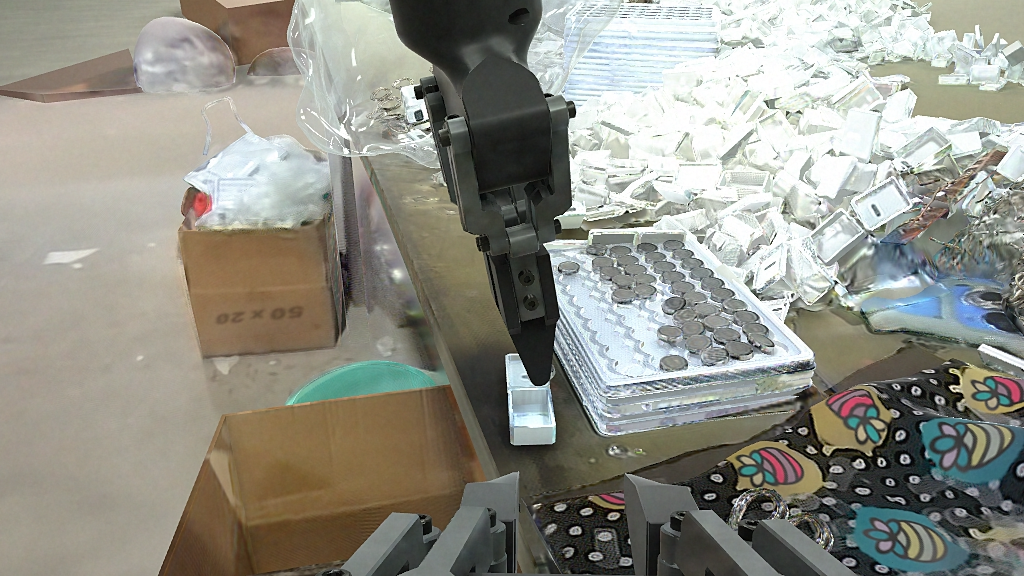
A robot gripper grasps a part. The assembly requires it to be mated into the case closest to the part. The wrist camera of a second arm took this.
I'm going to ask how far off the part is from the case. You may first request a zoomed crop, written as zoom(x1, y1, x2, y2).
zoom(480, 350, 600, 470)
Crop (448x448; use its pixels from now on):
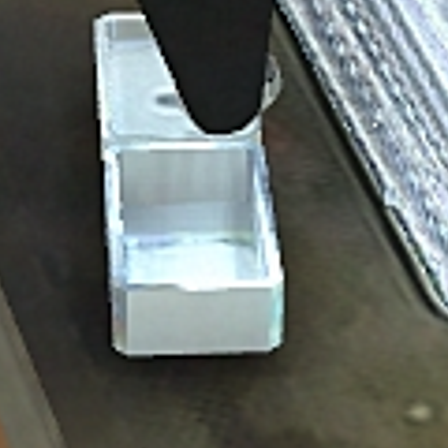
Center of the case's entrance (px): (190, 212)
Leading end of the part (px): (230, 97)
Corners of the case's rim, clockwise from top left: (115, 150), (252, 146), (271, 279), (125, 283)
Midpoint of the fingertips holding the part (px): (219, 113)
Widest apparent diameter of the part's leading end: 106 px
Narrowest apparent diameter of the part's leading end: 56 px
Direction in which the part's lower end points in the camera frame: [0.20, 0.88, 0.43]
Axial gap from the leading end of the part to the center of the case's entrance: 1.31 cm
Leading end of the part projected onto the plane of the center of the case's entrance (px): (229, 197)

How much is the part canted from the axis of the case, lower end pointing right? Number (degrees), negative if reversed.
11

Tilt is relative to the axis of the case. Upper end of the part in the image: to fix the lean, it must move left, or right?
right

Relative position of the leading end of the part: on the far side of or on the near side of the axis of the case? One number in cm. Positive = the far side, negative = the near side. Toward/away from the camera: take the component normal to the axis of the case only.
0.30

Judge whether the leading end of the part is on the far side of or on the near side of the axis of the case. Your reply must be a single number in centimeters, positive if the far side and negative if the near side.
0.30
